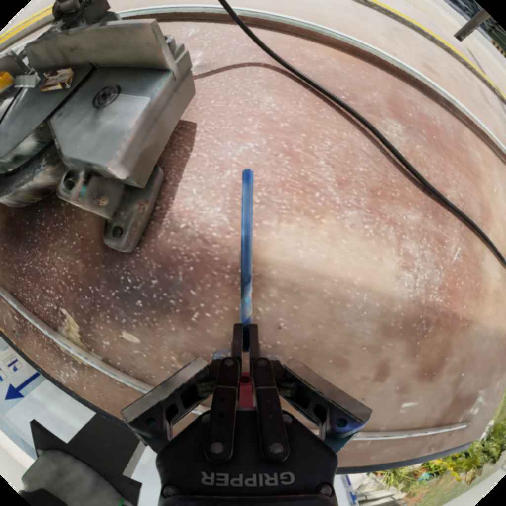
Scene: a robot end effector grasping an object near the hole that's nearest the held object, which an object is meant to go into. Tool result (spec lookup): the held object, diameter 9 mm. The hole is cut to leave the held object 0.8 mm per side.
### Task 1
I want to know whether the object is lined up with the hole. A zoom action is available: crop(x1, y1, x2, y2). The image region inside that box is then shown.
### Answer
crop(190, 310, 290, 410)
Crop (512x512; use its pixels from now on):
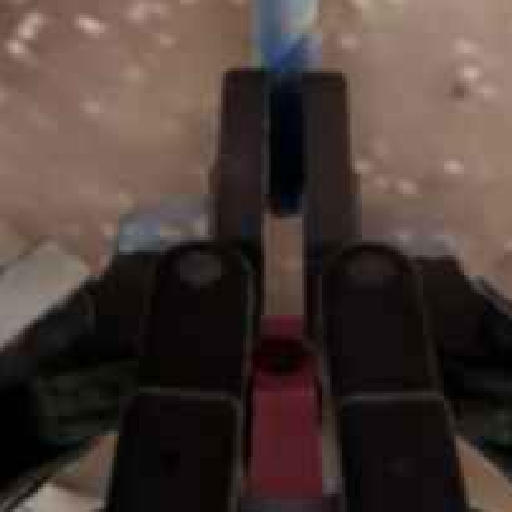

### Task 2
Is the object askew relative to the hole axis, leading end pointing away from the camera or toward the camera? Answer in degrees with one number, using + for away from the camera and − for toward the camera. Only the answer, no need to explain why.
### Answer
-1.2

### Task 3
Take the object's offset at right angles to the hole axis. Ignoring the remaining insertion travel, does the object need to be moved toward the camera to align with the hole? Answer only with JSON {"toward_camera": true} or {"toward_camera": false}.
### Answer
{"toward_camera": false}

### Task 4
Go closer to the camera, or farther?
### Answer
Farther.
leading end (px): (284, 212)
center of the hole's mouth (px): (278, 355)
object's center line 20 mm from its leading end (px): (285, 104)
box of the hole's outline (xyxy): [247, 336, 310, 375]
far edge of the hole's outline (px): (278, 336)
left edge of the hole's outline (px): (247, 354)
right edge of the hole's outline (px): (310, 356)
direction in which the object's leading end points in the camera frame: [-0.02, 0.99, 0.16]
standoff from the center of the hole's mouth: 32.8 mm
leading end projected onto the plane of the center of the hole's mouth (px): (282, 362)
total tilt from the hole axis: 1.2°
